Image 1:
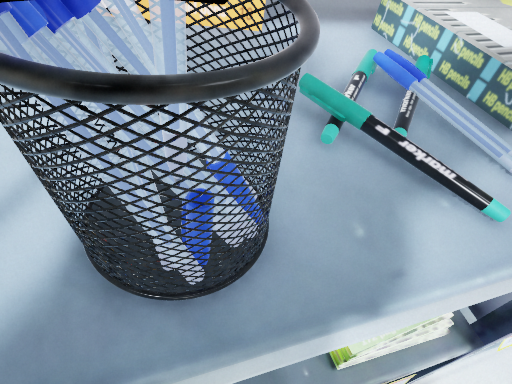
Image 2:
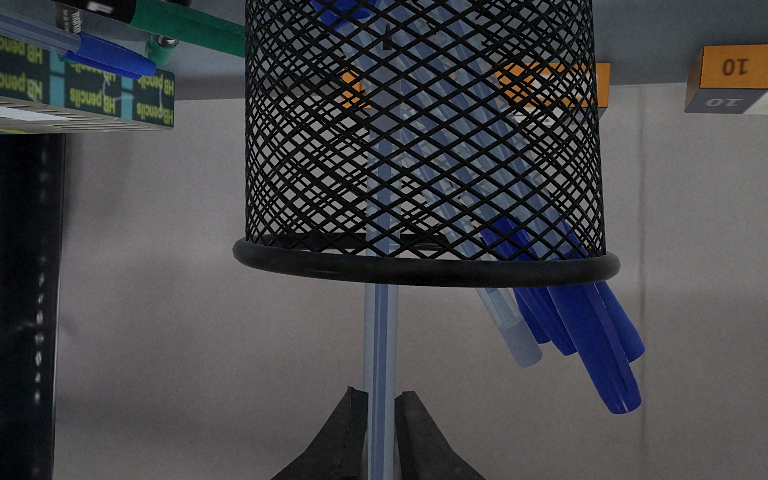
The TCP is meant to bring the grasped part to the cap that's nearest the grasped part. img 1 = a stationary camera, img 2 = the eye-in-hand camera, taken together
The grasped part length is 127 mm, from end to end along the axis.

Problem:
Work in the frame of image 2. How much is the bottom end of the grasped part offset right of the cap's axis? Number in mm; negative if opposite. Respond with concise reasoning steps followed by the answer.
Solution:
Leading end at (388, 23), cap at (352, 13)
Gap along the axis ≈ 1.2 mm
Pushed straight in, it lands at (388, 17)
Its miss has a component of 36.1 px right
Scale that way ≈ 4.66 px/mm
Offset = 36.1 / 4.66 = 7.7 mm
Final answer: 7.7
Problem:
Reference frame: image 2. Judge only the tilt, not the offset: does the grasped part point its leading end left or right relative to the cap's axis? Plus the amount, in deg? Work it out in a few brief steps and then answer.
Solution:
Leading end at (388, 23)
50 mm back along its center line: (382, 253)
If it were straight, that would be at (380, 253)
The difference has a component of 2.3 px right
At about 4.52 px/mm, that's 2.3 / 4.52 = 0.5 mm
Its rear end leans asin(0.5 / 50) = 1° that way, so its leading end points left
Final answer: 1° left
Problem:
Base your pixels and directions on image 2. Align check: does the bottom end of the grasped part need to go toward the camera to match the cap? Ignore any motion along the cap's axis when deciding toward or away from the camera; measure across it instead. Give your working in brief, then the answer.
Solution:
Image 2: leading end at (388, 23), cap at (352, 13)
Image 1: leading end at (178, 188), cap at (200, 197)
Let g be the gap along the axis, d the offset away from image 2's camera, and s the offset to the right in image 2
s ≈ 7.7 mm
In image 2 it looks 1.6 mm out along the axis: 0.96 g + 0.27 d - 0.01 s = 1.6
In image 1 it looks 3.0 mm out along the axis: 0.67 g + 0.74 d + 0.12 s = 3.0
Solving: g = 1.3 mm, d = 1.6 mm
Final answer: yes
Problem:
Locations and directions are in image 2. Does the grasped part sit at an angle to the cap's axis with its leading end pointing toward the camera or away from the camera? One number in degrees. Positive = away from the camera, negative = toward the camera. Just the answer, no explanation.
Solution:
0
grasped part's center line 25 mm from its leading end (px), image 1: (174, 126)
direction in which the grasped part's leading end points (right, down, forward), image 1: [-0.13, 0.68, 0.72]
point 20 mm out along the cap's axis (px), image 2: (349, 108)
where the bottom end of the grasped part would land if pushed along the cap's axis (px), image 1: (178, 190)
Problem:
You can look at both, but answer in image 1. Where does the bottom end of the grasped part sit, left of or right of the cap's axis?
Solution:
left
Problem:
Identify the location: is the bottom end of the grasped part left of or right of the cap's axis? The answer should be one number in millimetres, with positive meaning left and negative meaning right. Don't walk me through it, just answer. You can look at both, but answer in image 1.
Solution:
7.2
